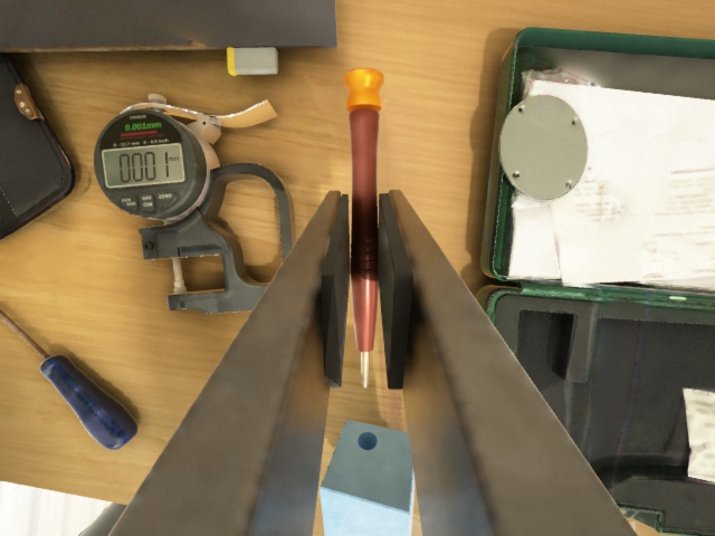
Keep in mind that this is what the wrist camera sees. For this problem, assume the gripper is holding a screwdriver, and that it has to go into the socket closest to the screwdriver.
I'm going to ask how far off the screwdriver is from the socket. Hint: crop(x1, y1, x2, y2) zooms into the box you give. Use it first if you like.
crop(240, 290, 460, 510)
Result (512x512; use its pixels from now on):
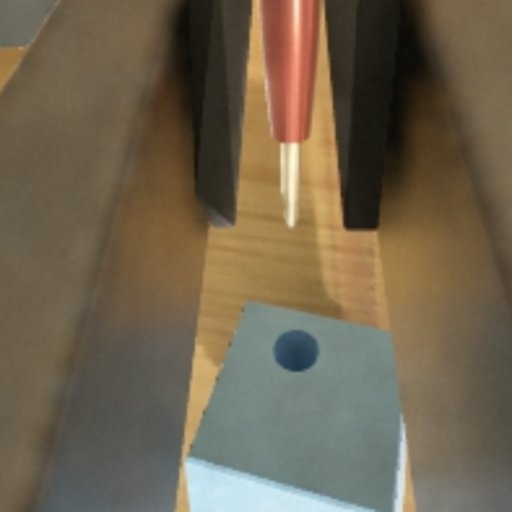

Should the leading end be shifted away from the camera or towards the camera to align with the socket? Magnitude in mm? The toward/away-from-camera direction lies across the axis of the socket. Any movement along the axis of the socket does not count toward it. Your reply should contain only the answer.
Away, 3.1 mm

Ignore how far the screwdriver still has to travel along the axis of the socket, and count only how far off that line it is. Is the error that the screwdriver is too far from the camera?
No
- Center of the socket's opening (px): [296, 350]
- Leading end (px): [291, 229]
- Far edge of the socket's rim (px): [295, 329]
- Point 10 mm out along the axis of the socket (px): [294, 310]
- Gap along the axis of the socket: 31.5 mm
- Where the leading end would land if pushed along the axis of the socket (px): [295, 365]
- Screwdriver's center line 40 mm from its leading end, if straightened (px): [284, 19]
